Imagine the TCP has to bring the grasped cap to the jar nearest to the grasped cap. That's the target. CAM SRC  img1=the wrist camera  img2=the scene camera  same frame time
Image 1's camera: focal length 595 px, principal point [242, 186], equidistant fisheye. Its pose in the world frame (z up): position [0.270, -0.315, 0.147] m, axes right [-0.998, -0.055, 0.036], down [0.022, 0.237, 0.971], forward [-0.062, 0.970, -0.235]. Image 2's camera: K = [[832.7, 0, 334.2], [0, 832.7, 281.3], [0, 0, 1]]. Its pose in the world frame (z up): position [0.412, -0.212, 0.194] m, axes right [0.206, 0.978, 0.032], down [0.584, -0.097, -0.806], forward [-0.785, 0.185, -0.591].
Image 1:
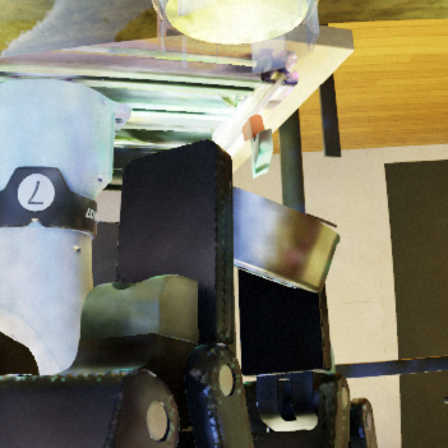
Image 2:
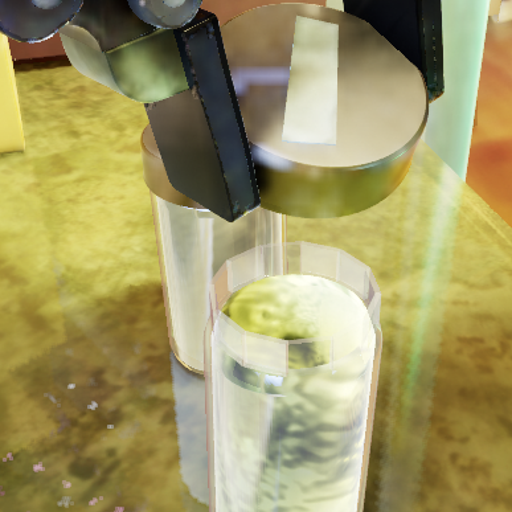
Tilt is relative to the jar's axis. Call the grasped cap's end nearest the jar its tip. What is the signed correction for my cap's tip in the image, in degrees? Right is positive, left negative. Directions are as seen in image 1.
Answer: -22°
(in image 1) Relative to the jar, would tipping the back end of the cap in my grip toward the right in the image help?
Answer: Yes
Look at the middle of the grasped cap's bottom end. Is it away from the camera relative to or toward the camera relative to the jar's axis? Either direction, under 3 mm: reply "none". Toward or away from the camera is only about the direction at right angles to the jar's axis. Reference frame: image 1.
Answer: none
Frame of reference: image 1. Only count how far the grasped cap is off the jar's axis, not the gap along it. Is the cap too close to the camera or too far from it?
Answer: Too far
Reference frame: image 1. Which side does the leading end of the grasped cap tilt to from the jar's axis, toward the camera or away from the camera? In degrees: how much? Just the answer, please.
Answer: toward, 4°
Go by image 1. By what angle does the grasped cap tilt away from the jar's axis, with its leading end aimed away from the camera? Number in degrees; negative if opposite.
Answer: -4
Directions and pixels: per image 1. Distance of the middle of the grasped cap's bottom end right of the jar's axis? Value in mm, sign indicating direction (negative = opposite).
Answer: 0.1
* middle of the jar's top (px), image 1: [238, 42]
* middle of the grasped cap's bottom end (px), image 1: [244, 205]
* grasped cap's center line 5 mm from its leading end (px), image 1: [237, 226]
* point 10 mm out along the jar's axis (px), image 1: [239, 80]
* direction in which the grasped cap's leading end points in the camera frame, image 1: [0.34, -0.93, 0.15]
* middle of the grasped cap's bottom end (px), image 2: [303, 128]
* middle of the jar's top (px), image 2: [294, 288]
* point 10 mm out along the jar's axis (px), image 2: [294, 252]
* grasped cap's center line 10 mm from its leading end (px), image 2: [312, 92]
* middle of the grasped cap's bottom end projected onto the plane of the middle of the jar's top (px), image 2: [301, 287]
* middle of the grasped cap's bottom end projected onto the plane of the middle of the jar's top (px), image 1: [238, 45]
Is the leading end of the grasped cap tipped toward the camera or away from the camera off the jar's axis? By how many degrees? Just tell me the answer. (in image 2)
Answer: away, 21°
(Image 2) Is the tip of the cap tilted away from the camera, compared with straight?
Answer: Yes
